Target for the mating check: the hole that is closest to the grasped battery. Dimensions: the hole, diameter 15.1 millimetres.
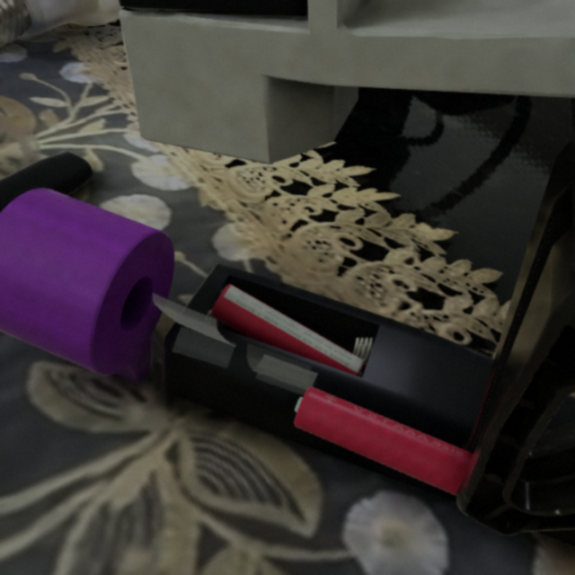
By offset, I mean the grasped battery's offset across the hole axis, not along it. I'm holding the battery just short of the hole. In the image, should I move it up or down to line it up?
up
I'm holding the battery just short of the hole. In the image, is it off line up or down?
down
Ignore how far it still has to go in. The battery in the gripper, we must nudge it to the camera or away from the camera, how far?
To the camera, 2 mm.
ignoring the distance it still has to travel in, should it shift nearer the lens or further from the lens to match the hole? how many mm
nearer the lens, 2 mm
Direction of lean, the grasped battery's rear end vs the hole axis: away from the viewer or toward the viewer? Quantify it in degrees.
0 deg
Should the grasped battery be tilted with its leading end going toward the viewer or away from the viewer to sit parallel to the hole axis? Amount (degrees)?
0 deg
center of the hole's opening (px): [137, 304]
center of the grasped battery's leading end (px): [297, 403]
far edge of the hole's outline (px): [147, 309]
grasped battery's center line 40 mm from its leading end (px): [457, 471]
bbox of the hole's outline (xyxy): [120, 276, 152, 332]
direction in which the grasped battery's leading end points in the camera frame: [-0.92, -0.35, 0.19]
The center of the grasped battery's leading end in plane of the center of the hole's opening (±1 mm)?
no
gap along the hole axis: 47 mm
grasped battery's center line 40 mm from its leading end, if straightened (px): [458, 470]
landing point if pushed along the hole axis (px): [127, 333]
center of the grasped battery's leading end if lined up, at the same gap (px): [308, 373]
